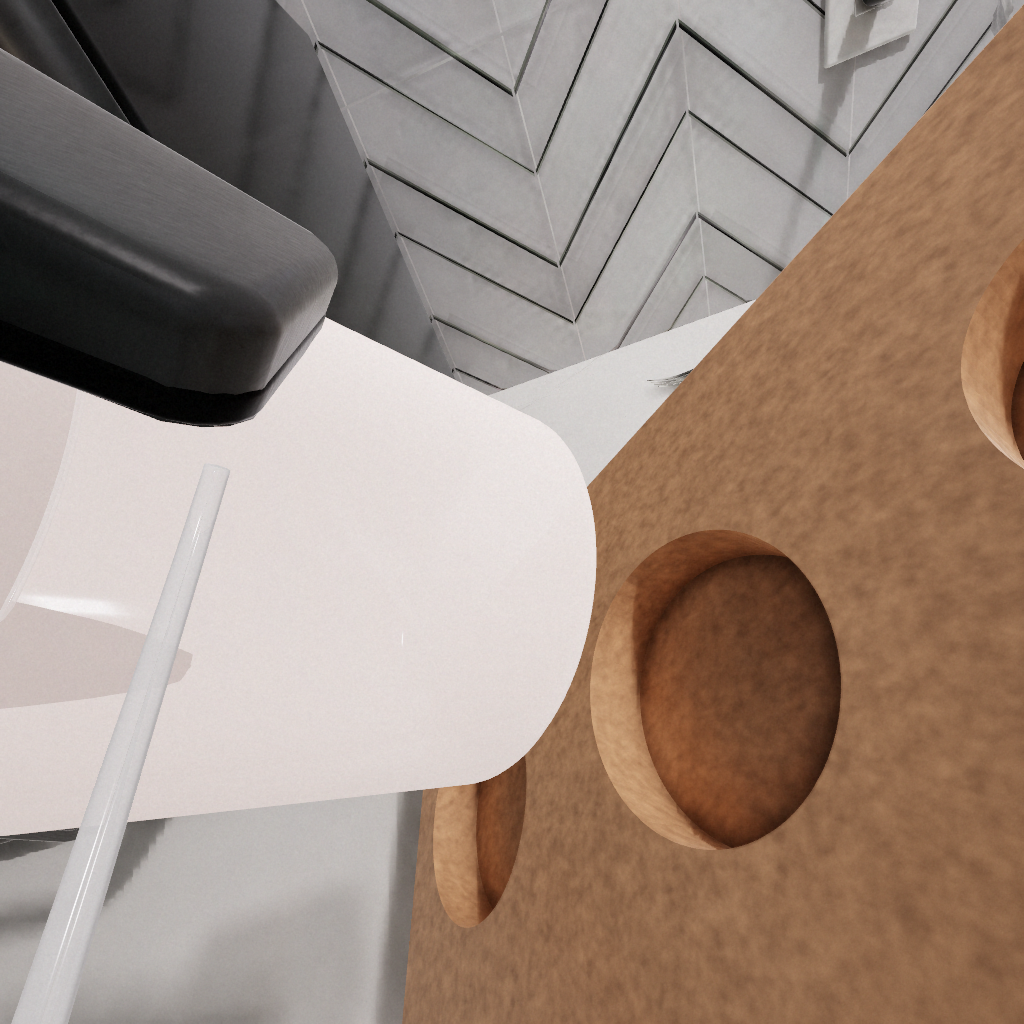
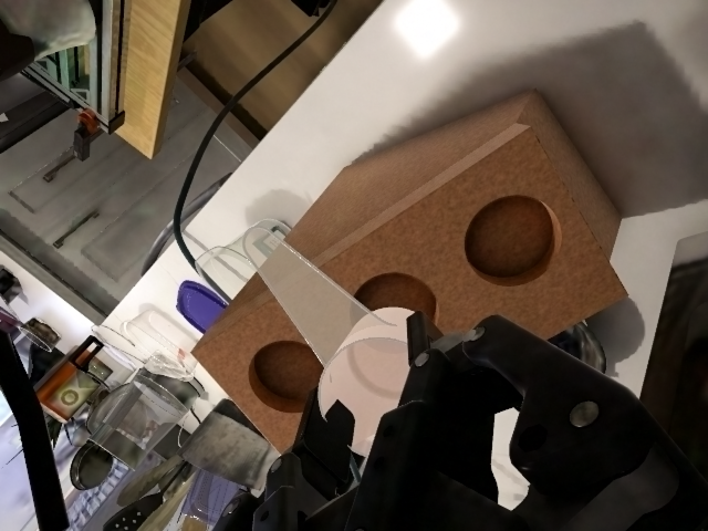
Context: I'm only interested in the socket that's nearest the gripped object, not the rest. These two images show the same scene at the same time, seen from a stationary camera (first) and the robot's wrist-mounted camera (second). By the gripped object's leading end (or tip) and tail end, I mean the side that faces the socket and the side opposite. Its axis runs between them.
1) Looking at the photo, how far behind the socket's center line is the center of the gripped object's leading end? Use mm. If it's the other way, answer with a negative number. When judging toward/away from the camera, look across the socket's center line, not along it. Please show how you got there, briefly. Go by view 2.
View 2: leading end at (395, 352), socket at (393, 314)
View 1: leading end at (487, 587), socket at (683, 668)
Let g be the gap along the axis, d the offset away from view 2's camera, and s the offset to the right in view 2
s ≈ -0.2 mm
In view 2 it looks 17.1 mm out along the axis: 0.42 g + 0.91 d = 17.1
In view 1 it looks 24.9 mm out along the axis: 0.69 g + 0.1 d + 0.72 s = 24.9
Solving: g = 36.0 mm, d = 2.2 mm
Answer: 2.2
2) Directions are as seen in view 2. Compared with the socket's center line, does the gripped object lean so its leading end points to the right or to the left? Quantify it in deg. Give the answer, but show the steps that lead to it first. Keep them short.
Leading end at (395, 352)
30 mm back along its center line: (387, 379)
If it were straight, that would be at (396, 389)
The difference has a component of 8.3 px to the left
At about 2.53 px/mm, that's 8.3 / 2.53 = 3.3 mm
Its tail end leans asin(3.3 / 30) = 6° that way, so its leading end points to the right
Answer: right, 6 degrees
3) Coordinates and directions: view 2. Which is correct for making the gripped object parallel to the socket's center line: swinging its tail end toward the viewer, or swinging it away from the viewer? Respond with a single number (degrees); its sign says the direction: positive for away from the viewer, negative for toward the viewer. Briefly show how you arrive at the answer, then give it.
If it were straight, the gripped object would be seen about 29° from end-on
It's seen about 22° from end-on
Its tail end leans 29 - 22 = 7° toward the viewer, so its leading end points away from the viewer
Answer: 7
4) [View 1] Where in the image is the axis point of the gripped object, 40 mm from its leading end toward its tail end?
(93, 512)
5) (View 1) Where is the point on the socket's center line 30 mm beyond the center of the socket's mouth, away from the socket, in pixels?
(522, 616)
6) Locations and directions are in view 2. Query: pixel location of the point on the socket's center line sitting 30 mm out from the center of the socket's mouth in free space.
(395, 341)
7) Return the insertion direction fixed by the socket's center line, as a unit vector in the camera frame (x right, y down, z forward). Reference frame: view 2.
[0.06, -0.33, 0.94]
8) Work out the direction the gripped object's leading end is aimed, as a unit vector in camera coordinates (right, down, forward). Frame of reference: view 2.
[0.18, -0.19, 0.97]
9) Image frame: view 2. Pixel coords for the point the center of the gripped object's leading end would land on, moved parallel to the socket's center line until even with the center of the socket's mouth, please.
(393, 318)
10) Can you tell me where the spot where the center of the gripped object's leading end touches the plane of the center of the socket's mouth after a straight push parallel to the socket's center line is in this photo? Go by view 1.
(686, 654)
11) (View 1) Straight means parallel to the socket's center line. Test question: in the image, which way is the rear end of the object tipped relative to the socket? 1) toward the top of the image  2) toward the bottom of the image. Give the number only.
2
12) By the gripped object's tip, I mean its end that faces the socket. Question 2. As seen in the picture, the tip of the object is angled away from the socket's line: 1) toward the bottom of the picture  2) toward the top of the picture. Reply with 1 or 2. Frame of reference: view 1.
2
